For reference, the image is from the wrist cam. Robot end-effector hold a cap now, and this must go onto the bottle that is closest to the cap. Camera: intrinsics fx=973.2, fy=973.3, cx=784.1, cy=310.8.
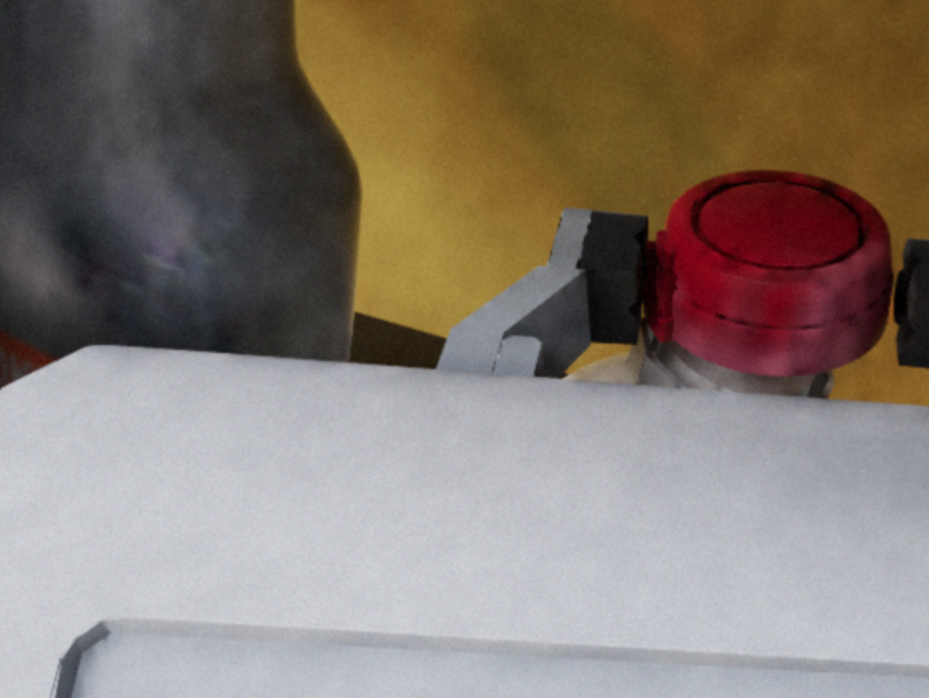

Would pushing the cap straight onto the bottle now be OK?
No. Swing the cap's top 14° right and 7° to the far side, pivoting on its leading end. Shift the cap 1 mm left and 2 mm to the far side. Then slide it straight on.
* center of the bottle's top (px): x=742, y=345
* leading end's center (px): x=766, y=304
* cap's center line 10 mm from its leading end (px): x=770, y=260
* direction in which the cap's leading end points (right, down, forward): [-0.08, 0.81, 0.58]
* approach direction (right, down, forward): [-0.33, 0.80, 0.49]
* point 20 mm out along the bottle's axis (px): x=775, y=260
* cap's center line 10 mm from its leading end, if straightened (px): x=783, y=260
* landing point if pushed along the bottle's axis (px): x=746, y=352
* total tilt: 15°
